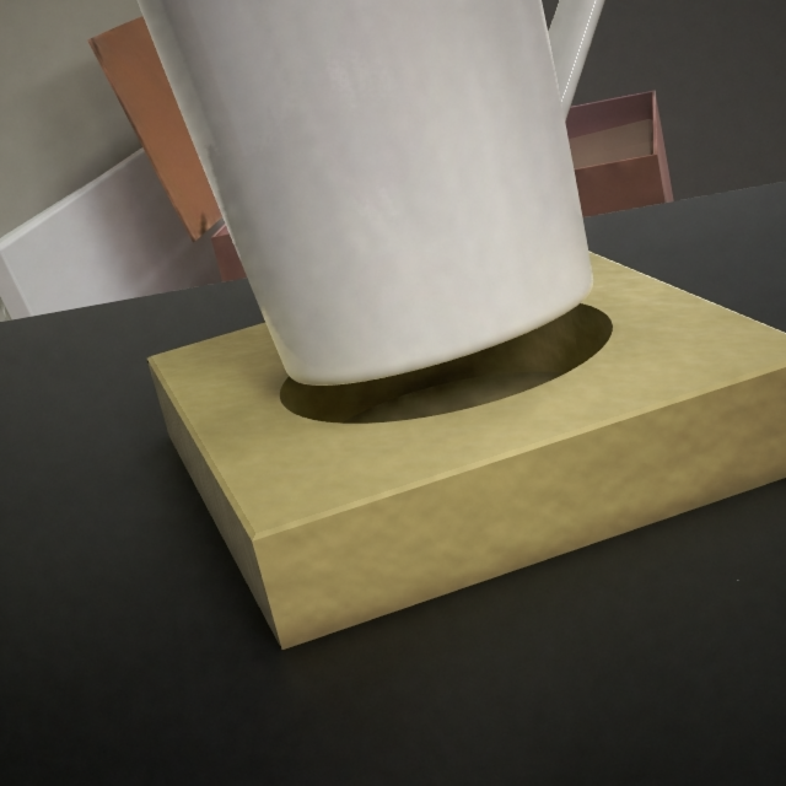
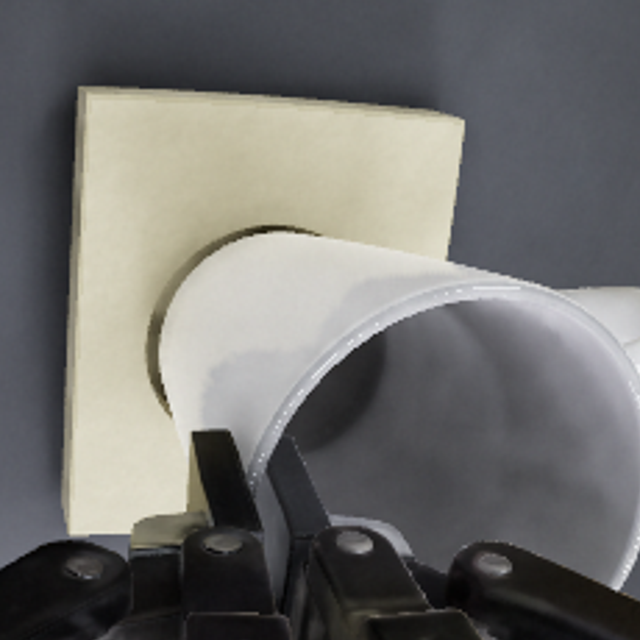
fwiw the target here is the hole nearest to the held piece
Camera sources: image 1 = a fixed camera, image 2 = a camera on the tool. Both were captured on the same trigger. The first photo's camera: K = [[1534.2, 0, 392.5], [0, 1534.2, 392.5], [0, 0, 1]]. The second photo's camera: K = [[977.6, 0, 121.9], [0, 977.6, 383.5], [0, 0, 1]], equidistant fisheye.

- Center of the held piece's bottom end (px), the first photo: (440, 331)
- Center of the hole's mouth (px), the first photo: (444, 356)
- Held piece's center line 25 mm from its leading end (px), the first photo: (407, 220)
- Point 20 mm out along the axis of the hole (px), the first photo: (424, 268)
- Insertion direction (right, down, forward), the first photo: [0.22, 0.92, 0.32]
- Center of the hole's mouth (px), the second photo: (266, 344)
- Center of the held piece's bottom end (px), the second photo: (274, 348)
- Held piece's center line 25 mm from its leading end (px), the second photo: (298, 370)
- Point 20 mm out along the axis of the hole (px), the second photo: (286, 369)
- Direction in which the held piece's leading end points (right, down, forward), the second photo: [-0.11, -0.27, 0.96]
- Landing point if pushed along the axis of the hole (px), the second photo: (269, 341)
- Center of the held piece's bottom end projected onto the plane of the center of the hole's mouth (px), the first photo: (446, 354)
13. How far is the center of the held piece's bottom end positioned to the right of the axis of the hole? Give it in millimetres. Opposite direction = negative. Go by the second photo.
1
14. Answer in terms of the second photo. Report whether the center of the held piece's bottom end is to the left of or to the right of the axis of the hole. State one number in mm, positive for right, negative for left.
1
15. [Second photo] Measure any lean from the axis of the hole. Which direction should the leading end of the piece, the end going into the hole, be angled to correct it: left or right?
left
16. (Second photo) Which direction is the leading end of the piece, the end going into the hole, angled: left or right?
right
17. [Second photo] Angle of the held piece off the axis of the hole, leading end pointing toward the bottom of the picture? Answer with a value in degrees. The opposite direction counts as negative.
7
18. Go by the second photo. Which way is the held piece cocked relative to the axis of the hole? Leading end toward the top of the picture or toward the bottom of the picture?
Down
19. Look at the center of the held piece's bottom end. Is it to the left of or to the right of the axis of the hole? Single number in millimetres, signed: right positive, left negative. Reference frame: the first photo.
0
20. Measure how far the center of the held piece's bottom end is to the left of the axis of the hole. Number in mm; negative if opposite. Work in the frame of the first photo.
0
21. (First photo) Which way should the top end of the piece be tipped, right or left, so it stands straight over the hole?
It should be tipped right.
